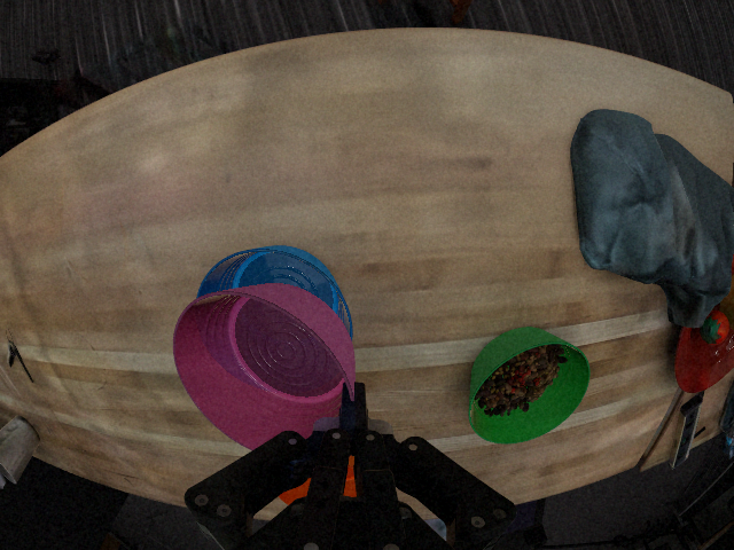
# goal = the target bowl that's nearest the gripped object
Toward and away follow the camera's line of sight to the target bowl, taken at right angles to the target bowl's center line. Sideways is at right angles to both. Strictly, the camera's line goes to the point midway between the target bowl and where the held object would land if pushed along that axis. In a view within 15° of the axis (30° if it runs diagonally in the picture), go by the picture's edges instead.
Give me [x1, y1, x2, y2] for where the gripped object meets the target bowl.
[110, 130, 460, 480]
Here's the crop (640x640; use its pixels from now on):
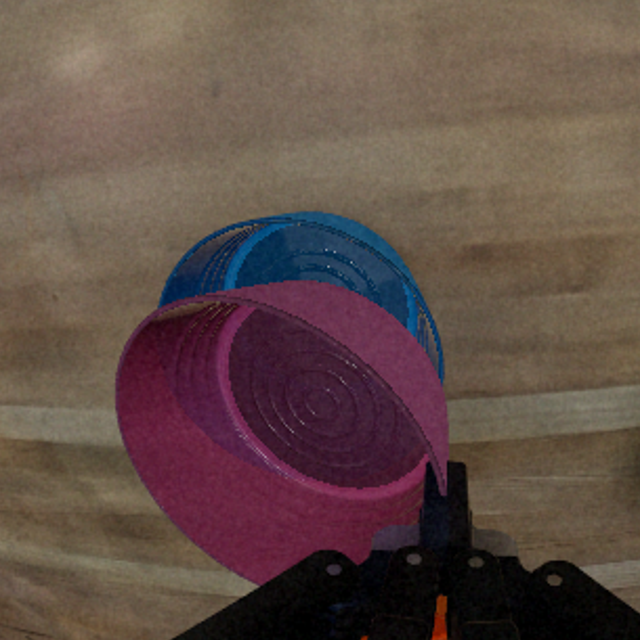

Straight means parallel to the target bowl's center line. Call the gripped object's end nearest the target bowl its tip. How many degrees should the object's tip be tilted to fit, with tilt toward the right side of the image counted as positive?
-12°

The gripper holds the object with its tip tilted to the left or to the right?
The tip is tilted to the right.

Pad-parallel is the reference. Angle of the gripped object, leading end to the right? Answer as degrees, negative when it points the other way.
+14
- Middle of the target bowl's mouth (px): [293, 364]
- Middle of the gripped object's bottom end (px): [325, 397]
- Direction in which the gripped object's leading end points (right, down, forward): [0.22, -0.33, 0.92]
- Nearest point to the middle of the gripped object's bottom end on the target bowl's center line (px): [283, 383]
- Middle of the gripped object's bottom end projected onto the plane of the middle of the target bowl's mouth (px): [332, 378]
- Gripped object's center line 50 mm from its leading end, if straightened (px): [293, 486]
